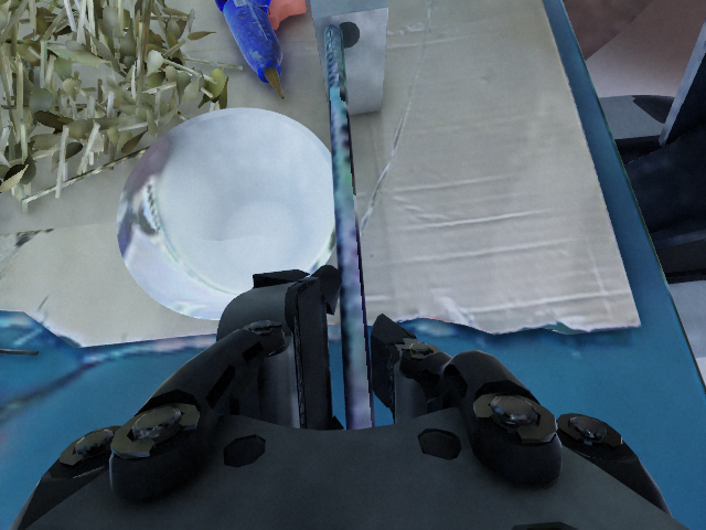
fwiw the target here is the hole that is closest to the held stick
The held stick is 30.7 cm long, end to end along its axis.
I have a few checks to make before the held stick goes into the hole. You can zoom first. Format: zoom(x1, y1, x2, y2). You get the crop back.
zoom(280, 0, 400, 120)
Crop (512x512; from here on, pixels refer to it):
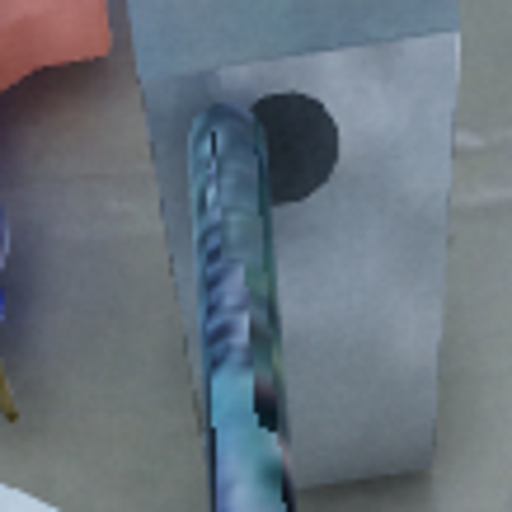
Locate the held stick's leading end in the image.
(227, 143)
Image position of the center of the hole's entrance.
(283, 150)
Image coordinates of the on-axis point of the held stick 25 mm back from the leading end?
(237, 291)
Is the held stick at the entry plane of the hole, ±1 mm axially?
yes
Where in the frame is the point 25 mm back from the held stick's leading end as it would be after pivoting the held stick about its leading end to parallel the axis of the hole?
(250, 297)
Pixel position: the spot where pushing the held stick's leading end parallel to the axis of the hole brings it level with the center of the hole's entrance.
(226, 139)
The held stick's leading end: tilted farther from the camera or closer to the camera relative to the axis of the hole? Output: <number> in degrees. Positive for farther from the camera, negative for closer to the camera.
2.7
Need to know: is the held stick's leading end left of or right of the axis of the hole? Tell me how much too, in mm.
7 mm left
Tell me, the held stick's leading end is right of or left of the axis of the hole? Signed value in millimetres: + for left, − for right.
7
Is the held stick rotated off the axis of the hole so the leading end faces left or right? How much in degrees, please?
3.5° right
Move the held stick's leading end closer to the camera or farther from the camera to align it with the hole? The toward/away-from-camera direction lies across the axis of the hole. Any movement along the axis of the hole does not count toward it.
farther
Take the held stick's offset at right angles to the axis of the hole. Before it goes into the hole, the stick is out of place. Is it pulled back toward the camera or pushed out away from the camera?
Pulled back
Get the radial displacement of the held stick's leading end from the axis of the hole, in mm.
8
